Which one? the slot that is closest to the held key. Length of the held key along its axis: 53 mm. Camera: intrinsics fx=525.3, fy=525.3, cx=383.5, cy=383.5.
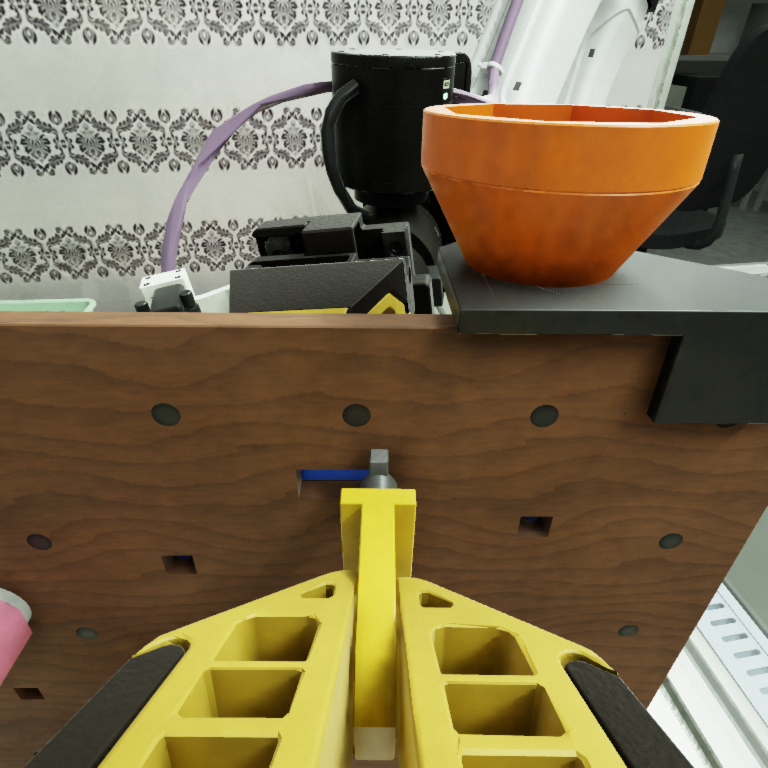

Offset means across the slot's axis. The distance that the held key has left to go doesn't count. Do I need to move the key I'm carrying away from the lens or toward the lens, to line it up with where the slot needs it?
I need to move it away from the lens.
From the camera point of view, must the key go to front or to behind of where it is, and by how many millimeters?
To behind, 5.5 mm
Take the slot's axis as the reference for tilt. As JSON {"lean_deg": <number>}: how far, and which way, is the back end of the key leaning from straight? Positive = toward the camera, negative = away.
{"lean_deg": -3}
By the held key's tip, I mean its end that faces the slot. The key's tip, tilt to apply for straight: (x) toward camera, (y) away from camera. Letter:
y
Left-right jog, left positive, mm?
9.6 mm
